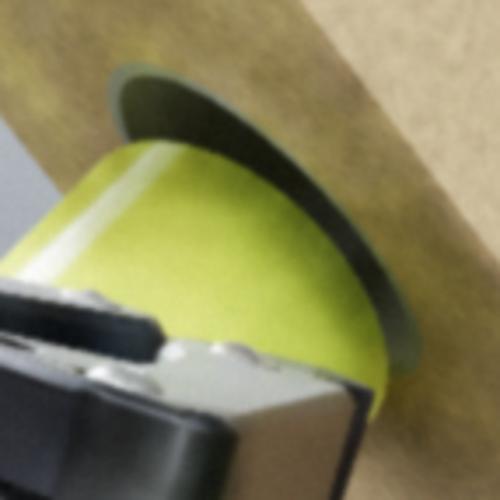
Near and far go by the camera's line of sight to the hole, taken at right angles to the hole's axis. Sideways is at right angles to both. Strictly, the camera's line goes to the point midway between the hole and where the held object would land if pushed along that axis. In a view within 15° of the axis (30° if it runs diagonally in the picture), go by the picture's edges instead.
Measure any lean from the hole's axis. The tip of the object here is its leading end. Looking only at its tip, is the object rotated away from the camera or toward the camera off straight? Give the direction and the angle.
Away from the camera, 16°
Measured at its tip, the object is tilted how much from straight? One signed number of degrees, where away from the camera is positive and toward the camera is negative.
+16°
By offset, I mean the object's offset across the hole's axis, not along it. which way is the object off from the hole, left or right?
right
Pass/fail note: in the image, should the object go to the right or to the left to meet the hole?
To the left
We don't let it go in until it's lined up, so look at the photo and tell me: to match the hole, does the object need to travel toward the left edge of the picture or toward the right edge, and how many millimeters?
Toward the left edge, 2.4 mm
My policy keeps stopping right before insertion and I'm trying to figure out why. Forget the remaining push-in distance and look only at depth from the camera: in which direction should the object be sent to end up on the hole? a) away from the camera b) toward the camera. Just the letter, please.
b
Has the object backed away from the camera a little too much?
Yes
